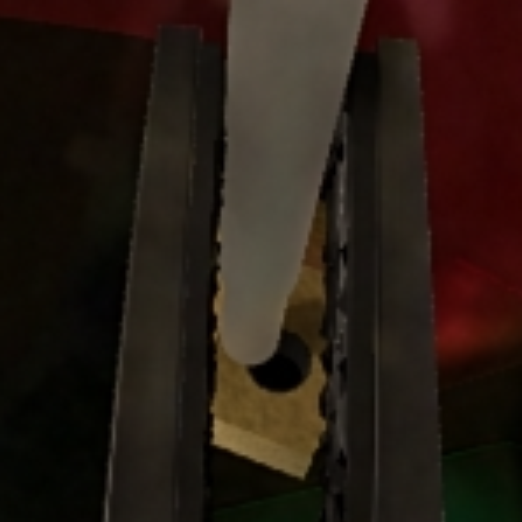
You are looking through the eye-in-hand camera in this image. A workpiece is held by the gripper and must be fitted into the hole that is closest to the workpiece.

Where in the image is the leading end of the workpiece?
(249, 338)
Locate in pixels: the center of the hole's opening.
(279, 361)
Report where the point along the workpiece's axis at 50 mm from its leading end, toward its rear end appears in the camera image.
(263, 236)
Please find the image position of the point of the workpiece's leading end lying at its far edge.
(254, 311)
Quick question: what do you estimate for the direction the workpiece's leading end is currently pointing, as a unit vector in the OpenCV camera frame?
[-0.12, 0.30, 0.95]
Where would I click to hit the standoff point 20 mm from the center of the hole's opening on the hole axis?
(286, 329)
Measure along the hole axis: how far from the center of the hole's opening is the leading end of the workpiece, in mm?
2 mm
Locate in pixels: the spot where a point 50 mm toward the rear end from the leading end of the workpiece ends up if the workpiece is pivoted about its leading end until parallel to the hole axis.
(263, 234)
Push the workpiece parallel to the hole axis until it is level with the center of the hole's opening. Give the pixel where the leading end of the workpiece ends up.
(249, 342)
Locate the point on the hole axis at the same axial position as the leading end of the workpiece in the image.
(279, 358)
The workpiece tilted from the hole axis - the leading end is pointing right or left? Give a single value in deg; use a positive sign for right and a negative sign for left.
-0.1
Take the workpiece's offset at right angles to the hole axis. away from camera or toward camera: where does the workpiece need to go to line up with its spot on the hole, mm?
toward camera, 2 mm
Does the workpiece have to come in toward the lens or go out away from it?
in
